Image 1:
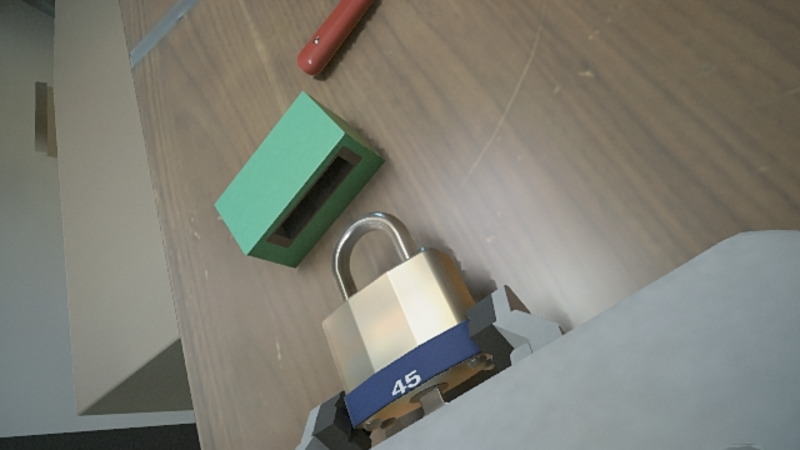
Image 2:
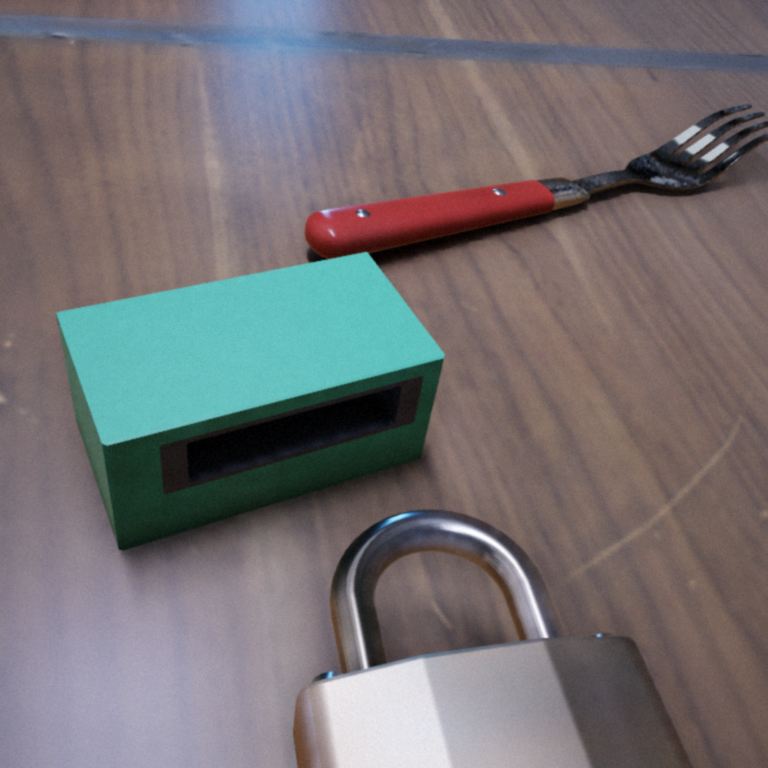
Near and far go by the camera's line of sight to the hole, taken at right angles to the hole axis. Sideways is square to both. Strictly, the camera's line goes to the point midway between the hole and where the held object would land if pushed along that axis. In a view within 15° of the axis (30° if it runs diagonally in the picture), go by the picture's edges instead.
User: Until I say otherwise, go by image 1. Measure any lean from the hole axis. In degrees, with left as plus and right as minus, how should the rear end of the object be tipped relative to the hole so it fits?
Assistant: -14.2°
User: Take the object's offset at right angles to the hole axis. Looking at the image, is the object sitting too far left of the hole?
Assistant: No
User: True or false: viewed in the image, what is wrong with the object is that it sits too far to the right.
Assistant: True
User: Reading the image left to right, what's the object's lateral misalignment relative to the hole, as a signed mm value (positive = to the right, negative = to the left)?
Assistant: +7.3 mm
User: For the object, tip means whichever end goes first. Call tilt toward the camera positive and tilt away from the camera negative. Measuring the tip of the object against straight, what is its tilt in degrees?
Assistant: +3.1°
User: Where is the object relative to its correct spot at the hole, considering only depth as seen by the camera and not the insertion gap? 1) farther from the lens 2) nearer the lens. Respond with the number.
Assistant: 2
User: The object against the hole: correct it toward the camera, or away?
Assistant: away
